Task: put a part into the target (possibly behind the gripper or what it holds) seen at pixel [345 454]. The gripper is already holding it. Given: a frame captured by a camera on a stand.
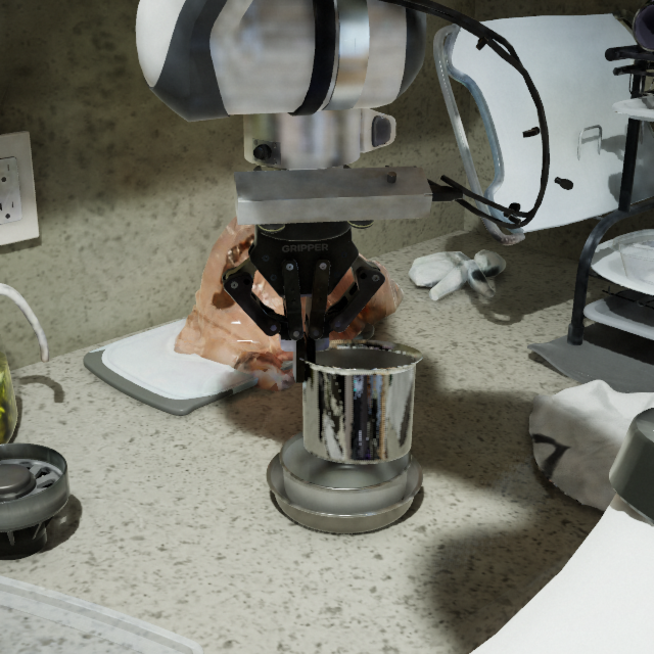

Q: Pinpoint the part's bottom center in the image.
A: (357, 447)

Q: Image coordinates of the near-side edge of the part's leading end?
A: (357, 465)

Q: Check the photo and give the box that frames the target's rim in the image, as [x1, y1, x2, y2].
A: [282, 424, 408, 487]

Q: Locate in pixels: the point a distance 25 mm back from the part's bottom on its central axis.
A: (357, 418)

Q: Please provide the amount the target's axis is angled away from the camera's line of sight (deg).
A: 60.2

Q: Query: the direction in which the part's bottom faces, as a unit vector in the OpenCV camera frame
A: [-0.02, 0.98, 0.21]

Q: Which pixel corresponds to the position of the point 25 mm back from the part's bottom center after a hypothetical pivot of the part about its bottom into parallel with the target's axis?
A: (357, 420)

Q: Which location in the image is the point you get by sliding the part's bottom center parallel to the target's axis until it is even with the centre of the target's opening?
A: (356, 457)

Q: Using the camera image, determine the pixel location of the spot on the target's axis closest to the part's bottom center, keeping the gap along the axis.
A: (345, 443)

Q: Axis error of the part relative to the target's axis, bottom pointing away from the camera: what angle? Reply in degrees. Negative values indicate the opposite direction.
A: -10.8

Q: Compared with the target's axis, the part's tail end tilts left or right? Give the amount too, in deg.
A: 0.5 degrees right

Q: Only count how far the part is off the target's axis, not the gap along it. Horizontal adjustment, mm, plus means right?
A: -9.8 mm

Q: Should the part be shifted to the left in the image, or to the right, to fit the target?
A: It should be shifted to the left.

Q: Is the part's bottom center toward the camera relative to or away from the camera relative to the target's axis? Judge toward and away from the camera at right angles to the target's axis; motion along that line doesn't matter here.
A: Toward
